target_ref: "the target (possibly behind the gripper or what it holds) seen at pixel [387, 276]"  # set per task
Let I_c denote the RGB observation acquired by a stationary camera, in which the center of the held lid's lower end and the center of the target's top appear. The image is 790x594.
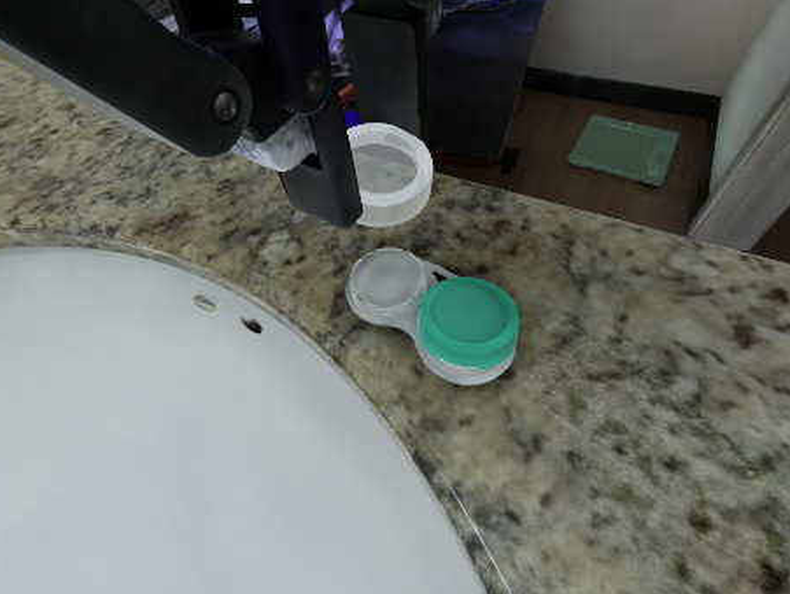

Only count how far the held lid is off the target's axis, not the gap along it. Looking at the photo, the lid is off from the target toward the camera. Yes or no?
No

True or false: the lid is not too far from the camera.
False

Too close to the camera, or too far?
Too far.

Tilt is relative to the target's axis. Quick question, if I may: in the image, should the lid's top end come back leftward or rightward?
It should come back 8° leftward.

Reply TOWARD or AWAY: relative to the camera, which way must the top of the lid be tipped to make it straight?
AWAY

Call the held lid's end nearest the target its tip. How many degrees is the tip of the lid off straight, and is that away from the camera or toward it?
12°, away from the camera

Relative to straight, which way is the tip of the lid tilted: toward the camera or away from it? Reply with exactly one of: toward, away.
away
